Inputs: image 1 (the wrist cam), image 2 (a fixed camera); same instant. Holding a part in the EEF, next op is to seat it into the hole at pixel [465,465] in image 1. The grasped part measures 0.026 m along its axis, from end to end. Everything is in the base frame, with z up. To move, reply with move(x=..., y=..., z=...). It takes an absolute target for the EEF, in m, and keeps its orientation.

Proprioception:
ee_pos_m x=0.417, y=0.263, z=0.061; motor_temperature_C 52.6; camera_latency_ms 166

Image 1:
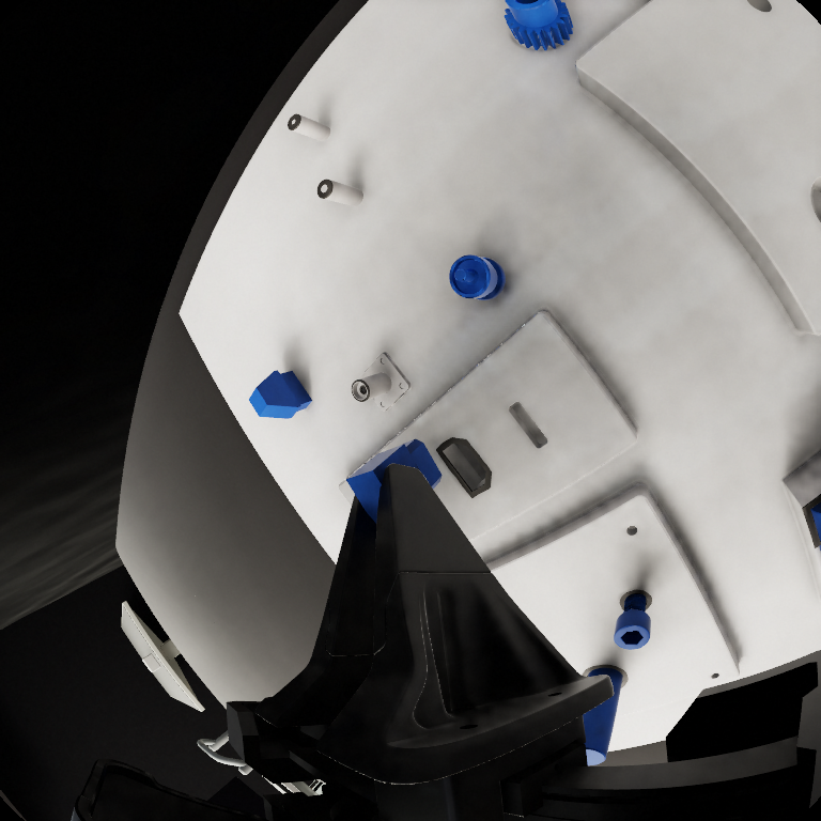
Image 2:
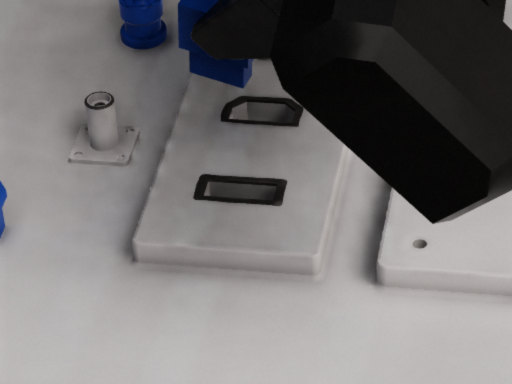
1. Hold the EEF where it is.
move(x=0.417, y=0.263, z=0.061)

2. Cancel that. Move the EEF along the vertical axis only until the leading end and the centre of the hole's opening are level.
move(x=0.417, y=0.263, z=0.046)
